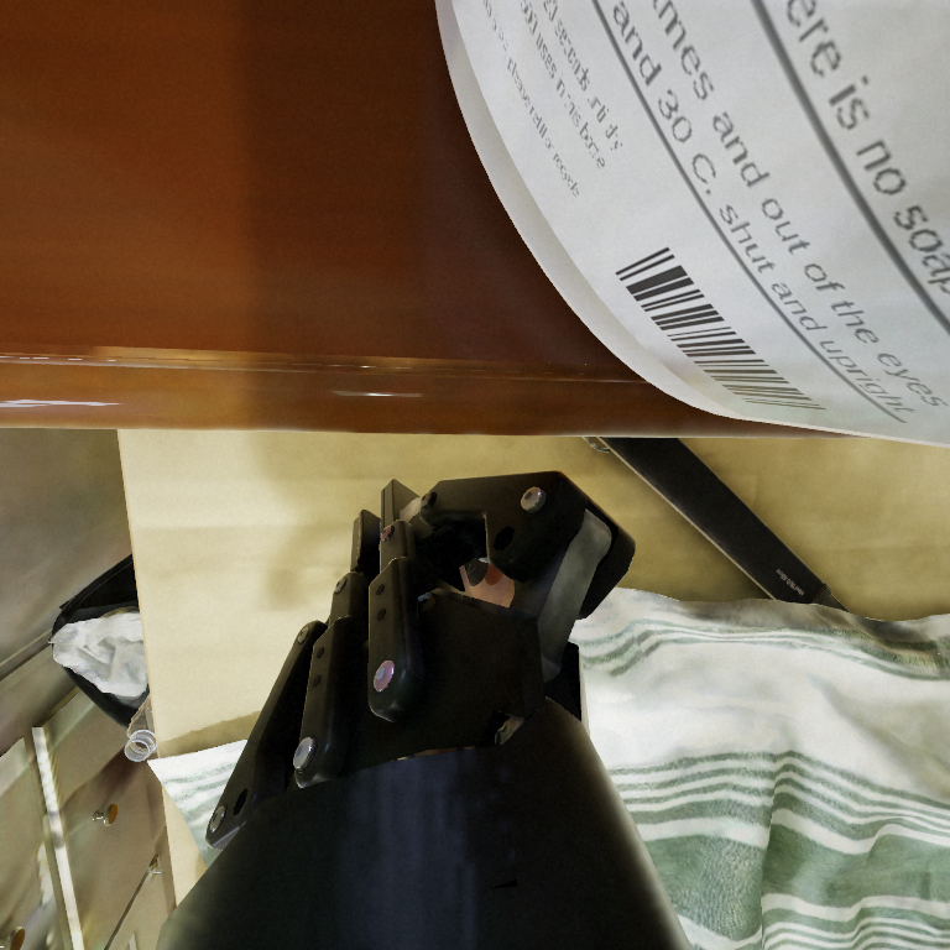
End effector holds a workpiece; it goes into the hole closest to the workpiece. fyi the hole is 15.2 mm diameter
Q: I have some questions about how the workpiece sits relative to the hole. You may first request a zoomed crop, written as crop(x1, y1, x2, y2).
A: crop(420, 500, 550, 630)
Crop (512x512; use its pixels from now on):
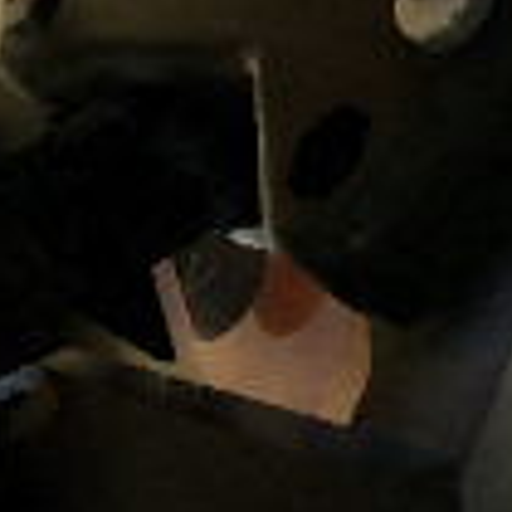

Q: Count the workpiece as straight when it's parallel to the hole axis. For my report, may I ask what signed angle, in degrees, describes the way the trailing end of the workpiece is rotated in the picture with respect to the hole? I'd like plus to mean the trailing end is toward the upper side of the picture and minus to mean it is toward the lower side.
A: +11°

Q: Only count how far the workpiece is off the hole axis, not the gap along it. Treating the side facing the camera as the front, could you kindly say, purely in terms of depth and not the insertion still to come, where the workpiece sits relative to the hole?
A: Behind it

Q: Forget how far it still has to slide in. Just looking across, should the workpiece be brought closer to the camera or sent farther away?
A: closer
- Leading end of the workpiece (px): (236, 292)
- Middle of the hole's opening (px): (293, 269)
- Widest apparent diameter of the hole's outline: 139 px
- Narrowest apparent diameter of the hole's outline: 74 px
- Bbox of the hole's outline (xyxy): [252, 203, 335, 337]
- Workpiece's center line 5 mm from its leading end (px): (203, 271)
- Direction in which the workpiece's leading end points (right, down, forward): [0.73, 0.55, 0.41]
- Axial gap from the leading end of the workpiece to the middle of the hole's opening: 3.9 mm
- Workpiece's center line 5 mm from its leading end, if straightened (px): (199, 279)
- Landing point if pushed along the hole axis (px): (264, 302)
